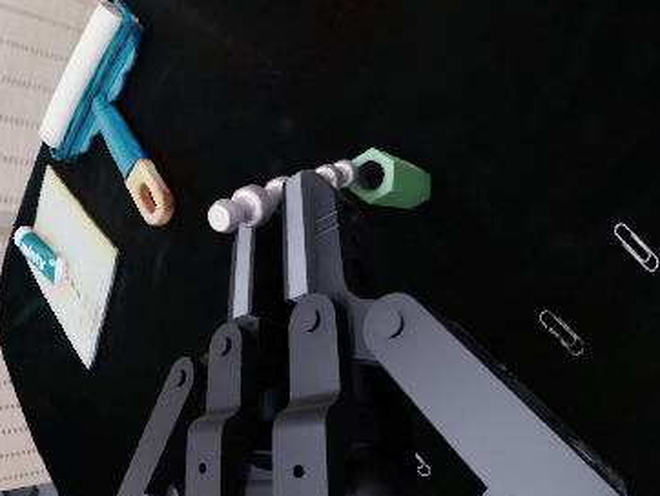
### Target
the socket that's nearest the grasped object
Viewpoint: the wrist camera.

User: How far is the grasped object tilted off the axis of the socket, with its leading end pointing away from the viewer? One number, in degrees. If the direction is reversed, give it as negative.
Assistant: +9

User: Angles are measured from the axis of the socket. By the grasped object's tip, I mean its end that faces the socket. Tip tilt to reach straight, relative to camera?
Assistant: 9° toward the camera.

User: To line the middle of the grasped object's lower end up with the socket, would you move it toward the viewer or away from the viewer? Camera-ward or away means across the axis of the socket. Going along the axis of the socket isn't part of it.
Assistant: toward

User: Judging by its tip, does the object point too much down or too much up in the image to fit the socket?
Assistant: up
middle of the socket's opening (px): [370, 175]
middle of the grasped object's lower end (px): [346, 173]
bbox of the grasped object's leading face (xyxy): [333, 159, 358, 186]
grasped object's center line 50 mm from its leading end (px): [281, 196]
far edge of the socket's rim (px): [357, 172]
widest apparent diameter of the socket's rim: 30 px
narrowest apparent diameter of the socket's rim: 27 px
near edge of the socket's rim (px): [384, 178]
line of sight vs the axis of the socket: 25°
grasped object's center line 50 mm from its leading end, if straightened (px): [265, 154]
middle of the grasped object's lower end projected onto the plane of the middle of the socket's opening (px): [350, 174]
